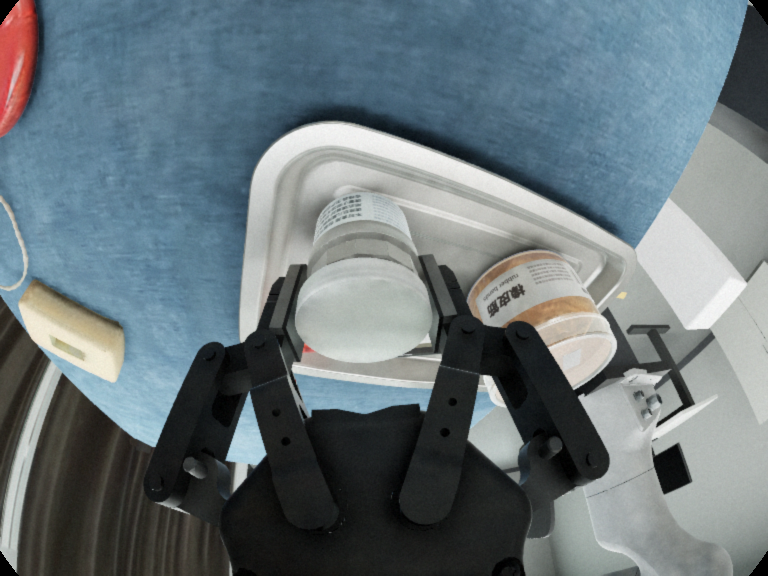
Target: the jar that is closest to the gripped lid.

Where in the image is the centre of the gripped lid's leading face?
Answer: (363, 306)
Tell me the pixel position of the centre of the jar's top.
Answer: (365, 296)
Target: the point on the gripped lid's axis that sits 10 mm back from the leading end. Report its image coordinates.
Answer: (364, 326)
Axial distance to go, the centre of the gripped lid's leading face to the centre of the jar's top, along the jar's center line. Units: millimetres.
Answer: 5.4 mm
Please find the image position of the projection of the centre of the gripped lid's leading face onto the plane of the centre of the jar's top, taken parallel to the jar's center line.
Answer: (362, 297)
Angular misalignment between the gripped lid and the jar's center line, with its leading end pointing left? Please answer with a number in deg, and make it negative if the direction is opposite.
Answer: -1
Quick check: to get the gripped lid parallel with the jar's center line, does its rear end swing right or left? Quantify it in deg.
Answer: 1 degree right
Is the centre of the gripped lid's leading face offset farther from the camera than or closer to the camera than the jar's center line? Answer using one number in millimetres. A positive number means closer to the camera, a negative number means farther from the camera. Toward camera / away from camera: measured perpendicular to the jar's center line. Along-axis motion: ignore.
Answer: 0.0
